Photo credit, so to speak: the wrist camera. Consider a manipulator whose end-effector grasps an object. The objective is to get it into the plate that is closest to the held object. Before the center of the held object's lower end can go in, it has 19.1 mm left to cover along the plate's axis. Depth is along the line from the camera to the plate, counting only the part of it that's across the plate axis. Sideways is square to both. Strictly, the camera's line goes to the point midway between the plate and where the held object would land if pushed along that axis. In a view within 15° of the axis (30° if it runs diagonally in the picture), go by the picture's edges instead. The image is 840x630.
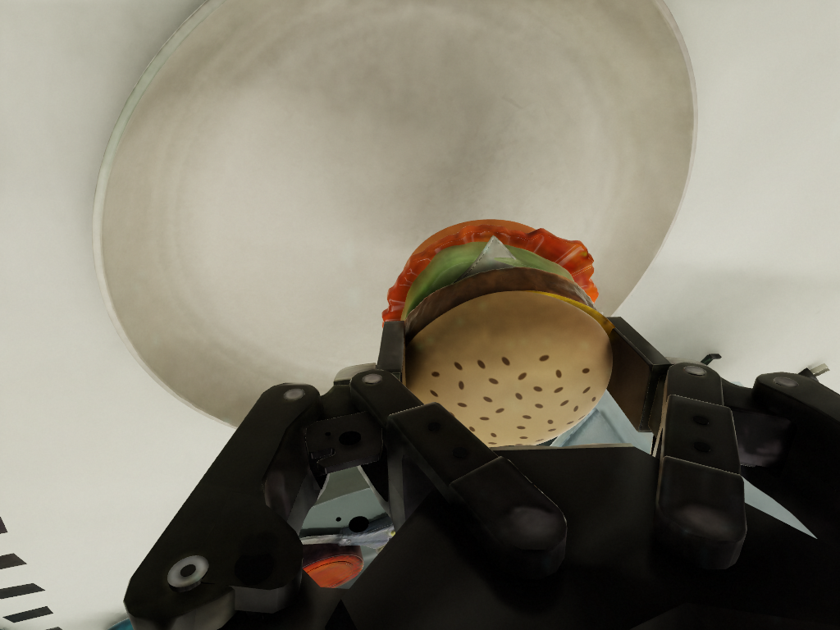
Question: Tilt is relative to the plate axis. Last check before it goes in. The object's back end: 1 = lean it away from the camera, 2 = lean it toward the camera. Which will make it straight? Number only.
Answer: 1

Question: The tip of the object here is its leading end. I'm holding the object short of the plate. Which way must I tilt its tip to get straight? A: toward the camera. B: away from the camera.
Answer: A

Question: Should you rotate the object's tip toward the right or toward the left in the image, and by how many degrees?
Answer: Toward the left, 14°
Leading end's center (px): (485, 290)
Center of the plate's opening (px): (435, 281)
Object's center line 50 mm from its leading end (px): (504, 386)
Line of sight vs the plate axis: 45°
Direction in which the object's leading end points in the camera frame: [-0.02, -0.67, 0.74]
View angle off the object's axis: 40°
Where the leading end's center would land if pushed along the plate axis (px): (467, 262)
